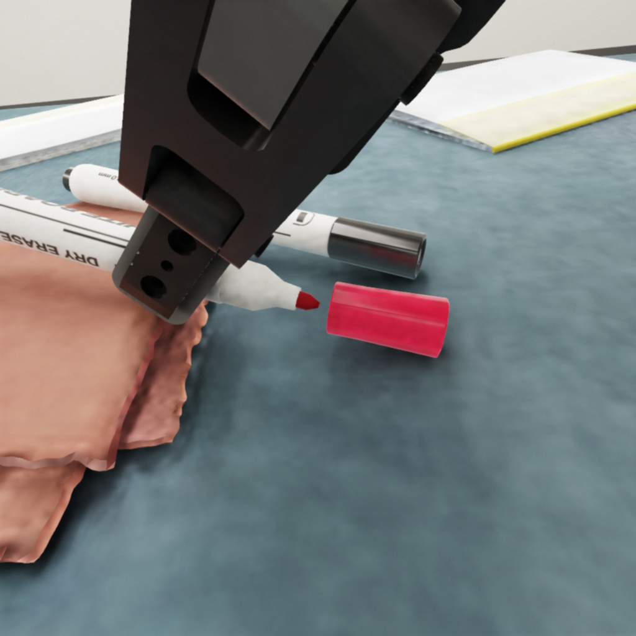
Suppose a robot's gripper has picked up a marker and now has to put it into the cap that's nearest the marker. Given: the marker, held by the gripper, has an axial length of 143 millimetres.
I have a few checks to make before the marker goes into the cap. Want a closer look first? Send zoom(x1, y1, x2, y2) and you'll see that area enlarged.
zoom(220, 270, 370, 420)
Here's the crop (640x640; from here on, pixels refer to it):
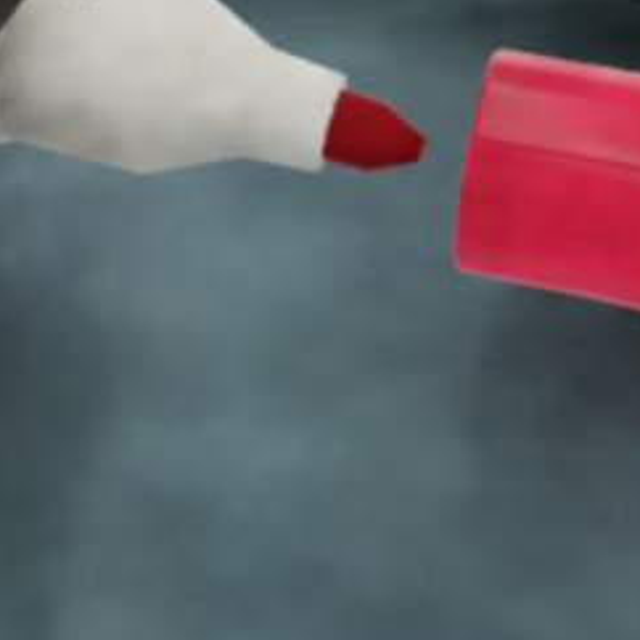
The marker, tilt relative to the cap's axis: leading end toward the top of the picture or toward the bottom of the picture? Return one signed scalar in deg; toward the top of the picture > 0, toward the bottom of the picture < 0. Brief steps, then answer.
Leading end at (422, 149)
20 mm back along its center line: (123, 64)
If it were straight, that would be at (122, 93)
The difference has a component of 28.7 px toward the top of the picture
At about 15.54 px/mm, that's 28.7 / 15.54 = 1.8 mm
Its tail end leans asin(1.8 / 20) = 5° that way, so its leading end points toward the bottom of the picture
Final answer: -5
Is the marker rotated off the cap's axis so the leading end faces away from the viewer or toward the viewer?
away
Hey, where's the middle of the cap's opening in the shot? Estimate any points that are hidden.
(477, 159)
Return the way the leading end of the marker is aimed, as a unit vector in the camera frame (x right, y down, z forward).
[0.96, 0.28, -0.04]
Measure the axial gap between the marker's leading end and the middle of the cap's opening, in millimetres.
3.0 mm
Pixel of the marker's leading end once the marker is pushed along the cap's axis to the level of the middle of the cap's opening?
(468, 158)
